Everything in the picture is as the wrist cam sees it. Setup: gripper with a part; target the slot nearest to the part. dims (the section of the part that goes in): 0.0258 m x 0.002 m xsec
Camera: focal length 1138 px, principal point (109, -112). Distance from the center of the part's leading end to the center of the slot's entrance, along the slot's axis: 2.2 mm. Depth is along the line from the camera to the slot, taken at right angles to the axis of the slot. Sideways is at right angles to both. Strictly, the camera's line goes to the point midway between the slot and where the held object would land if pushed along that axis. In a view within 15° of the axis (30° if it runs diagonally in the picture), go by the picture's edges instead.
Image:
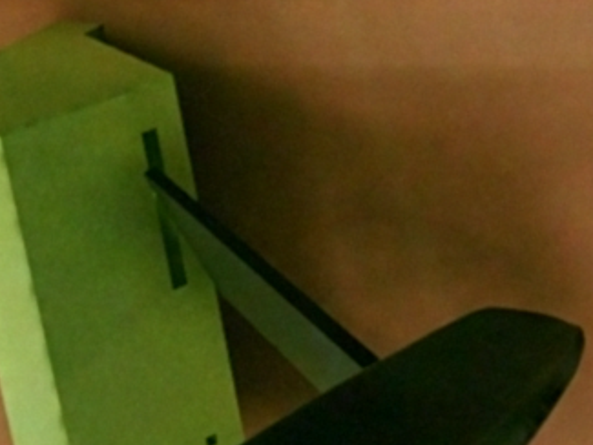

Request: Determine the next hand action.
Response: Tilt the part's tail end 4° up in the image, pivoting on its leading end. Turn it 21° clockwise, as seen from its tail end. Shift the part 3 mm toward the camera. Then push it straight in.
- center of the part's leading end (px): (184, 227)
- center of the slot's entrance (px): (164, 209)
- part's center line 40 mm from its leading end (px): (321, 354)
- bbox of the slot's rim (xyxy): [141, 127, 187, 290]
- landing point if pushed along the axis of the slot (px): (177, 222)
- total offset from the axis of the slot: 3 mm
